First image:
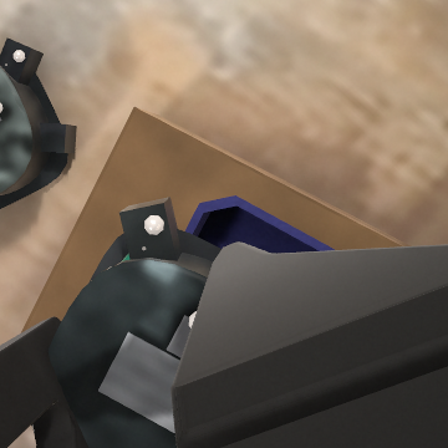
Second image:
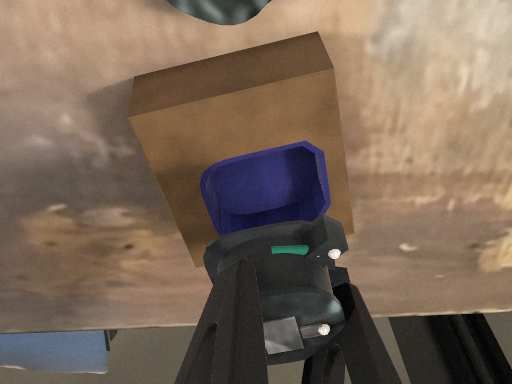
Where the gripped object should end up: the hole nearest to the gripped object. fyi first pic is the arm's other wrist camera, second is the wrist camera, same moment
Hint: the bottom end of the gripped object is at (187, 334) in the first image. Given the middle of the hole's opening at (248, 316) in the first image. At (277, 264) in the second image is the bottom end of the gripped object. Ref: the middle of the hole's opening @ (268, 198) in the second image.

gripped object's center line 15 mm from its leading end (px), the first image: (177, 364)
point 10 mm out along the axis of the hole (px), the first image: (244, 326)
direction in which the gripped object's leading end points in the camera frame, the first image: [0.15, -0.11, 0.98]
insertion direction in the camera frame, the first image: [0.21, -0.04, 0.98]
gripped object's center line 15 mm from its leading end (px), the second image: (284, 312)
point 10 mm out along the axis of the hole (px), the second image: (271, 218)
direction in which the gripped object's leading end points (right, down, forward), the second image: [-0.09, -0.72, 0.69]
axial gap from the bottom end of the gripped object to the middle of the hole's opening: 36.6 mm
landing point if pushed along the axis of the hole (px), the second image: (263, 180)
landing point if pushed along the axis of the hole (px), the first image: (215, 296)
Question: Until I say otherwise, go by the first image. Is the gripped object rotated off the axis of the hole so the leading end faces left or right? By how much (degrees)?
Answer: 4° left
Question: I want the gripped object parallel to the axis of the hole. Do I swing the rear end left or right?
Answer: left
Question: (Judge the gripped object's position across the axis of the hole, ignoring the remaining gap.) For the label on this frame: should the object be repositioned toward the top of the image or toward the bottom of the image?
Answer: Bottom
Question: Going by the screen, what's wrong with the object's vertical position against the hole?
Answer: It's high
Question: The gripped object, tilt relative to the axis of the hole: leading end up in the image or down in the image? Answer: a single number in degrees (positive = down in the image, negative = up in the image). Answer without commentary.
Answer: -4
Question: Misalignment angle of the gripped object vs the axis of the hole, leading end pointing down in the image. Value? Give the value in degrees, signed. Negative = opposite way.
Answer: -4
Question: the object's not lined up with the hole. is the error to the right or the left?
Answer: to the left
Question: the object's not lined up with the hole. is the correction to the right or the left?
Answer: to the right
